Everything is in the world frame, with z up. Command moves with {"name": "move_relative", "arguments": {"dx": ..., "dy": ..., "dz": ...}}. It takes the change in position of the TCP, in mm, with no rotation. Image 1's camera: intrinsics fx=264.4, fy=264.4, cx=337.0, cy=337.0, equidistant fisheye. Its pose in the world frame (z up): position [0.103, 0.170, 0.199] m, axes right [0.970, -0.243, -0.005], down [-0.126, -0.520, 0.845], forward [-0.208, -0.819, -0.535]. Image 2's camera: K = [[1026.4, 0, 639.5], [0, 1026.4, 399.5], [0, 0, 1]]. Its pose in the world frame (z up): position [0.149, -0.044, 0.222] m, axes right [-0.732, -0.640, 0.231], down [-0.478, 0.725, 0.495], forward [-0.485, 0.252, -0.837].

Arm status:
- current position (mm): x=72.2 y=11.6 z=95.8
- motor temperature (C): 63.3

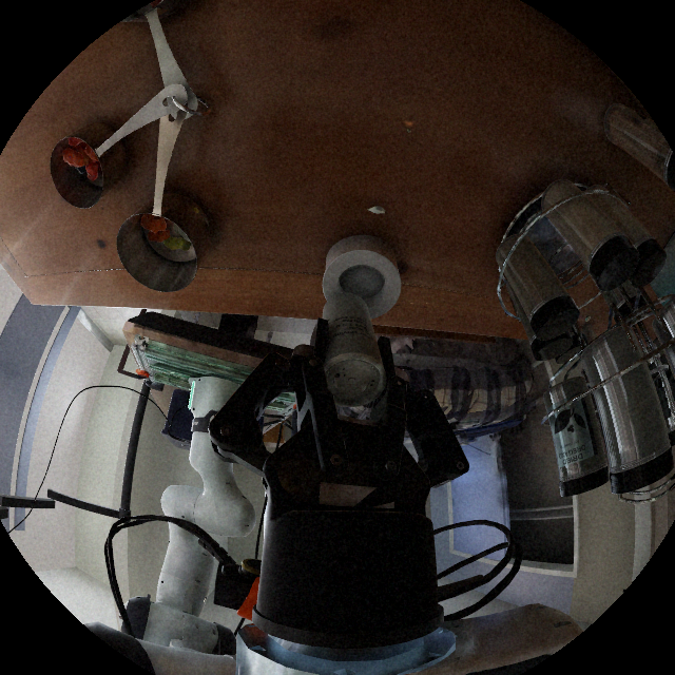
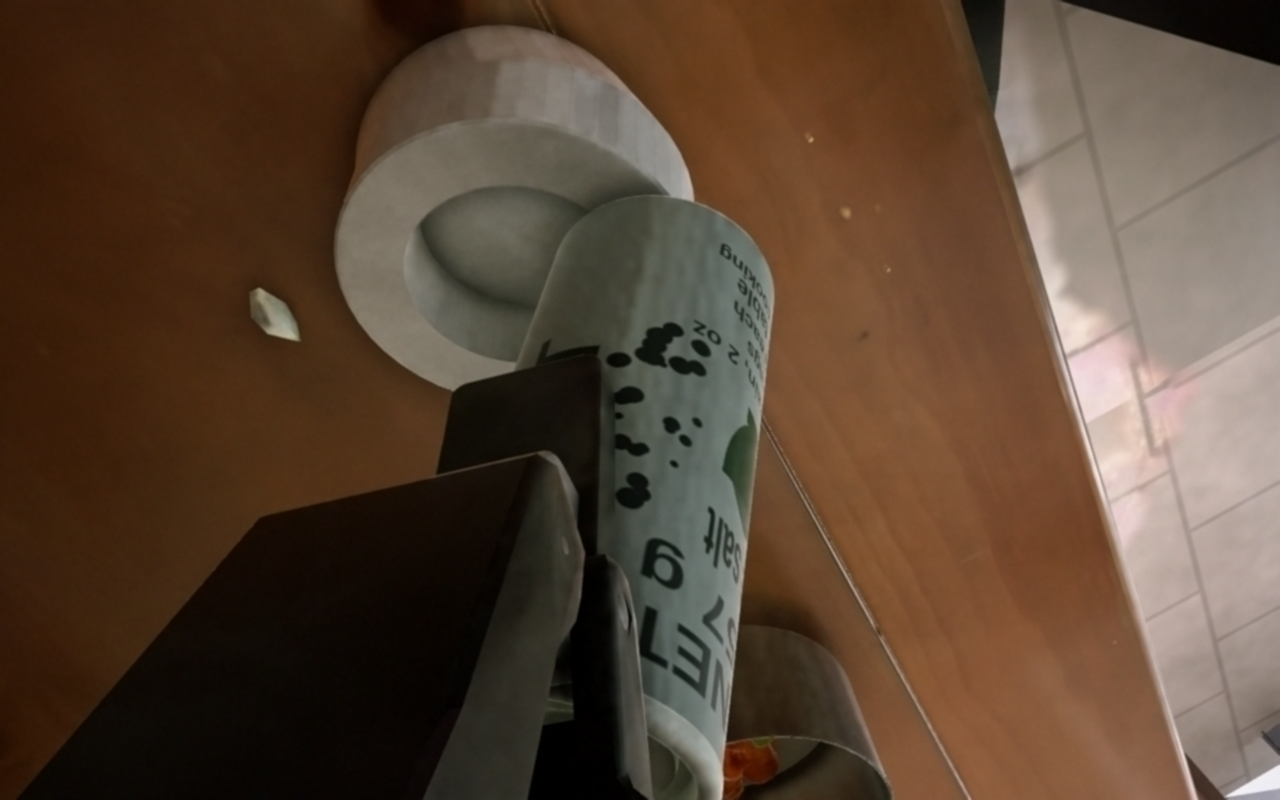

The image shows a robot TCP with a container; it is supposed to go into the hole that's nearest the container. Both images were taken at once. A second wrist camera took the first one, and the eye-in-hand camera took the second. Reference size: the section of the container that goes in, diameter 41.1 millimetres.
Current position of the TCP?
x=72.2 y=11.6 z=95.8
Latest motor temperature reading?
63.3 C
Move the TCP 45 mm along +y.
{"name": "move_relative", "arguments": {"dx": 0.0, "dy": 45.0, "dz": 0.0}}
